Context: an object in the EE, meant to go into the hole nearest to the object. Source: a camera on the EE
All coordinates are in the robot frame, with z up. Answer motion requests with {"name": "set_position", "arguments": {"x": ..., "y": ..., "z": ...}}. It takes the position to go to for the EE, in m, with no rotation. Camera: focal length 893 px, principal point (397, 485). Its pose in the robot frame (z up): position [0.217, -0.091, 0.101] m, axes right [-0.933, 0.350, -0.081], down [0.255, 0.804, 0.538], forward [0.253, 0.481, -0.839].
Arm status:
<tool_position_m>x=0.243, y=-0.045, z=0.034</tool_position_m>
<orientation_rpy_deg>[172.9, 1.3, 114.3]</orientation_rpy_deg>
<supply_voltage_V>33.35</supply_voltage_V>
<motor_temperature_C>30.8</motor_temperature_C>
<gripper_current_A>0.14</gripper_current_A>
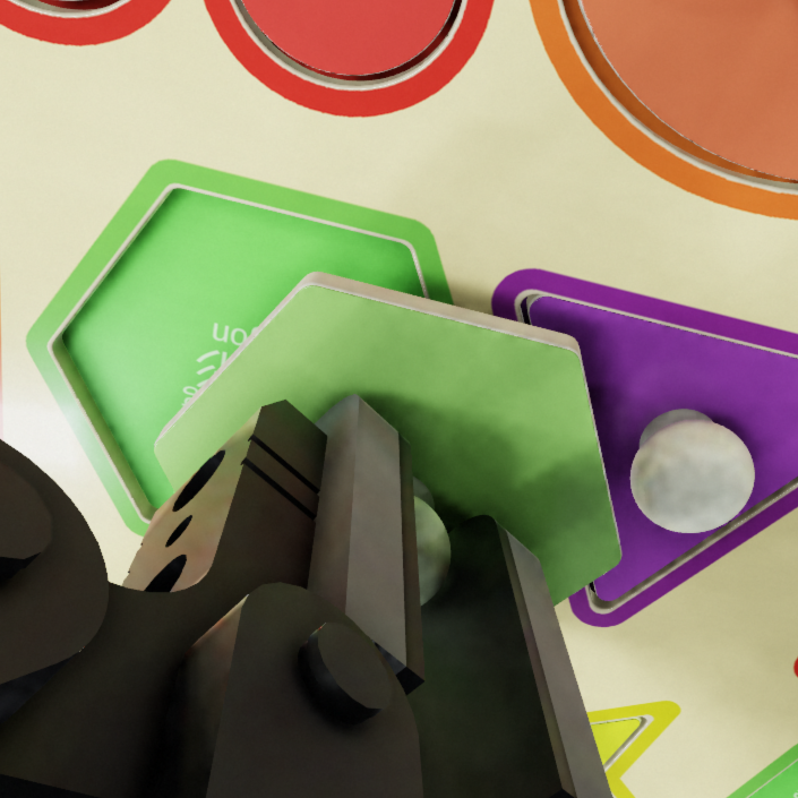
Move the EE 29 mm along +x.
{"name": "set_position", "arguments": {"x": 0.272, "y": -0.045, "z": 0.034}}
